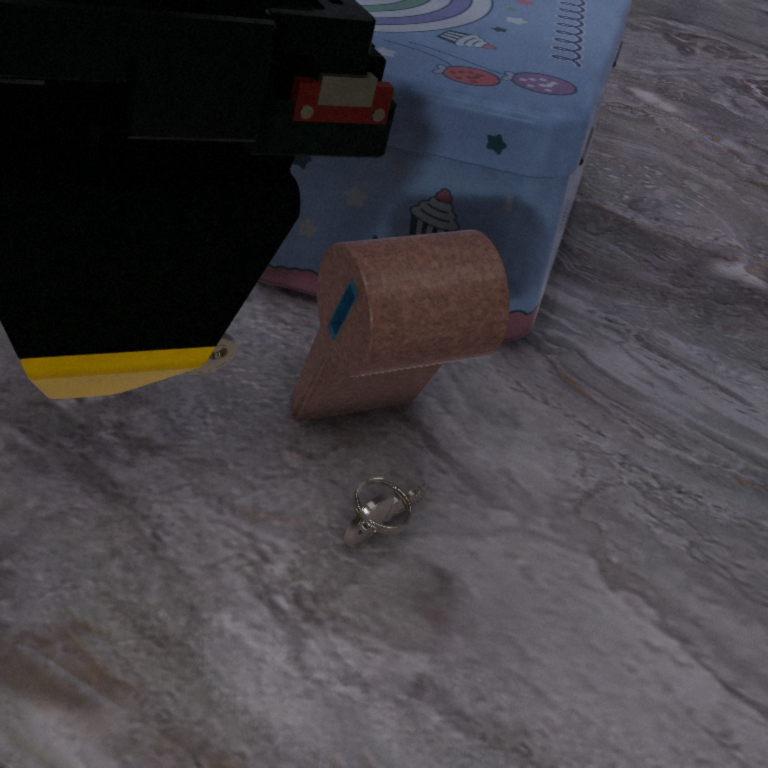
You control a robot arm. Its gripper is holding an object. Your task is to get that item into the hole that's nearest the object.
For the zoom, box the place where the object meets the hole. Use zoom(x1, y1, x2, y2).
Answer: zoom(160, 200, 390, 430)
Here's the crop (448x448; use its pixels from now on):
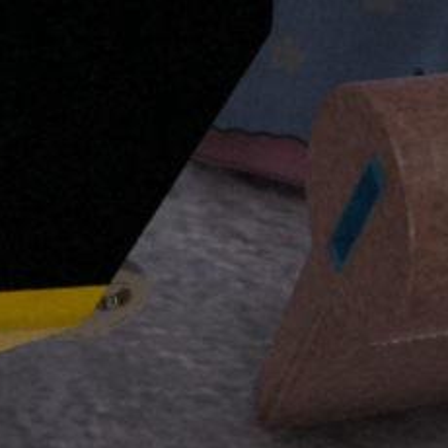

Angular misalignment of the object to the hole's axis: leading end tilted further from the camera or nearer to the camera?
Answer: nearer

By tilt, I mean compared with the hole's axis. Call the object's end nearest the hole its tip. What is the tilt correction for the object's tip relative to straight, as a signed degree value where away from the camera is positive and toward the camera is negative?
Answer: +13.2°

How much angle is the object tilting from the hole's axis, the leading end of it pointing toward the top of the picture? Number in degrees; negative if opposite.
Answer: 7.8

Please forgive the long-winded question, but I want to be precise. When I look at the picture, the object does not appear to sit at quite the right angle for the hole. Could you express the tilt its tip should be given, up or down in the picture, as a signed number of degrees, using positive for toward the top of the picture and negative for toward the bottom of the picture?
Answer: -7.8°

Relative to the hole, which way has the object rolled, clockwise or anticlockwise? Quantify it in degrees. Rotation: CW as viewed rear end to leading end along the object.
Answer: anticlockwise, 4.0°

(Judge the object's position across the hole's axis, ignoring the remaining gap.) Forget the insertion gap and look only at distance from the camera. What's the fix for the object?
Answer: Move it toward the camera.

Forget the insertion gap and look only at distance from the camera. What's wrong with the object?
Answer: Too far from the camera.

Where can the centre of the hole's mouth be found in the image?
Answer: (355, 215)

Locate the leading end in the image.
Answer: (147, 281)

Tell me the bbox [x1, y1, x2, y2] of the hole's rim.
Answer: [331, 162, 380, 265]

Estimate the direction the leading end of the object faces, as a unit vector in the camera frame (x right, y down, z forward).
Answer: [0.94, -0.27, 0.18]

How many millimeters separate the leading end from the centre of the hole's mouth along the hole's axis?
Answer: 25.0 mm

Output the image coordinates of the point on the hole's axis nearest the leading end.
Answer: (151, 241)

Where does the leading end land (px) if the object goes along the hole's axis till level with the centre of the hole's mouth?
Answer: (348, 254)
